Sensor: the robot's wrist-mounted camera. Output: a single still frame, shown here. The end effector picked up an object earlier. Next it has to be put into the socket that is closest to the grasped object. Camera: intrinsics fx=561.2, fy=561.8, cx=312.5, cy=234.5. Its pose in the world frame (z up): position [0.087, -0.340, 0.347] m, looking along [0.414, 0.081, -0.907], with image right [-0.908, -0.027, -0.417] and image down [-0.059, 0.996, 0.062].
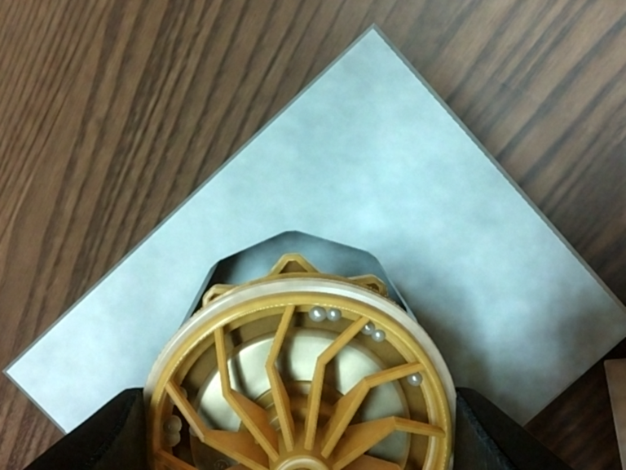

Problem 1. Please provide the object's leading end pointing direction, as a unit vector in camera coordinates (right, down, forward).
[-0.02, -0.15, 0.99]

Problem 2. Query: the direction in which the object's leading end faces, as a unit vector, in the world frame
[0.43, -0.07, -0.90]

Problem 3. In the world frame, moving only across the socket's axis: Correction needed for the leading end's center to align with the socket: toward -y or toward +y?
-y

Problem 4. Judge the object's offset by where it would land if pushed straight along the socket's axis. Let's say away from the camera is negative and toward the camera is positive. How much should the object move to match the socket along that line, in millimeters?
+3.1 mm

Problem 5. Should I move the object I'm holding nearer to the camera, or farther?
I should move it nearer.

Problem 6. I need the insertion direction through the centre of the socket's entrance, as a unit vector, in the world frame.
[0.43, 0.00, -0.90]

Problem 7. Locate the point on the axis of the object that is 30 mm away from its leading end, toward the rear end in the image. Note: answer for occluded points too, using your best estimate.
[298, 461]

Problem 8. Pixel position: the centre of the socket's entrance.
[298, 352]

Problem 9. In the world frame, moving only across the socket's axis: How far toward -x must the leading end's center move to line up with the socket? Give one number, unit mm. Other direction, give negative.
-0.5

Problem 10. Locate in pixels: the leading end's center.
[300, 378]

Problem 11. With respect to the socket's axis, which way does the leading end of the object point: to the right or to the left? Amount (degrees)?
0°

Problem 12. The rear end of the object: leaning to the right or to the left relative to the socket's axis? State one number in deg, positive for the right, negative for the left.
0

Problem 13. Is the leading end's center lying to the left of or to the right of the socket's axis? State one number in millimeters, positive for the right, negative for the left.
0.6

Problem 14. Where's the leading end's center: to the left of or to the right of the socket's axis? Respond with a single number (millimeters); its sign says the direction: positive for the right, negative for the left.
0.6

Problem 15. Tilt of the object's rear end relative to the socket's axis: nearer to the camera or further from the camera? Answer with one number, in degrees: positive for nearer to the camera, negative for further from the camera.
-4

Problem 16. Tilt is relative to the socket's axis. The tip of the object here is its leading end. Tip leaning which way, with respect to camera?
Toward the camera.

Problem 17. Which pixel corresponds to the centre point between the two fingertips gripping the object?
[301, 419]

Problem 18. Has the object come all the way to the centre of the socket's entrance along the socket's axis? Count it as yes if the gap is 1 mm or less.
no

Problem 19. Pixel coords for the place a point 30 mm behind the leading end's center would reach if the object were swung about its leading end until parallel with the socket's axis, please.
[297, 447]
